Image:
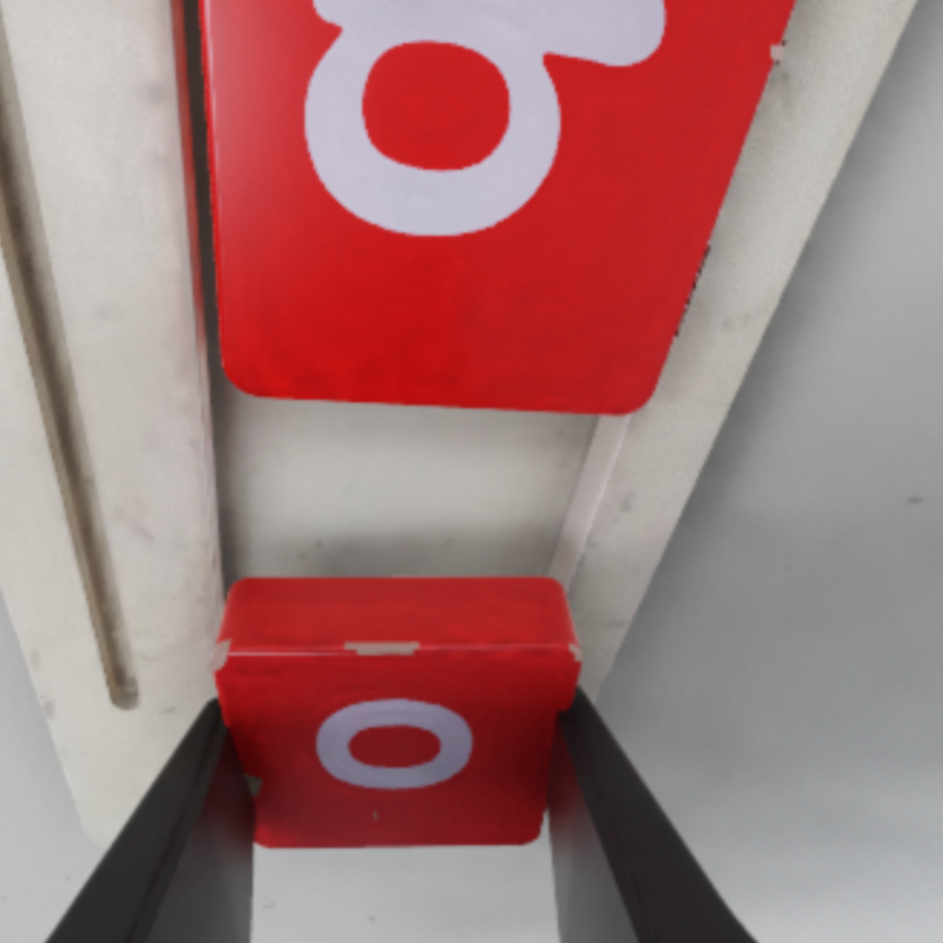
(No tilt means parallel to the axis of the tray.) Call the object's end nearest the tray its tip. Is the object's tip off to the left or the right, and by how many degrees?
The right, 5°

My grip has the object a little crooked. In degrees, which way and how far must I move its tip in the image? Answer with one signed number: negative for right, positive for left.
5°

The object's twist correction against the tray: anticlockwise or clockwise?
The twist correction is clockwise.

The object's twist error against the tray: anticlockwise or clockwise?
The twist error is anticlockwise.

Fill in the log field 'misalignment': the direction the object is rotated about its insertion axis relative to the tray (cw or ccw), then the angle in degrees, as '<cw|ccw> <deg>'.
ccw 6

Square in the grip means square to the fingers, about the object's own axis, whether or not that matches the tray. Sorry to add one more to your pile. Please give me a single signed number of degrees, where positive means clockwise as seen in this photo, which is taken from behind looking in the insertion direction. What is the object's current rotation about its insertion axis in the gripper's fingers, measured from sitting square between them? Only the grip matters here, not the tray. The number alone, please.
3

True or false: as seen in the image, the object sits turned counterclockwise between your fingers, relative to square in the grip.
False

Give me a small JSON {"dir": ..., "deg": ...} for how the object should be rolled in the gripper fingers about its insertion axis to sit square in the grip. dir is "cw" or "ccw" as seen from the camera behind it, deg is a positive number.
{"dir": "ccw", "deg": 3}

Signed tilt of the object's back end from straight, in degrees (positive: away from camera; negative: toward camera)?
-3°

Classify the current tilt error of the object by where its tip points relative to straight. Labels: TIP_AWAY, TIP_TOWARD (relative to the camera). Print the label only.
TIP_AWAY

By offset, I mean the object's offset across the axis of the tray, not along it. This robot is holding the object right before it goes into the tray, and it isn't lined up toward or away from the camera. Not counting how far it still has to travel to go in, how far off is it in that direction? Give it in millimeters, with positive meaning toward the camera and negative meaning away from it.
-1.7 mm

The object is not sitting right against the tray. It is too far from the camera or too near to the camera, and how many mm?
Too far from the camera, by 1.7 mm.

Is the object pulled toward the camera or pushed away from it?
pushed
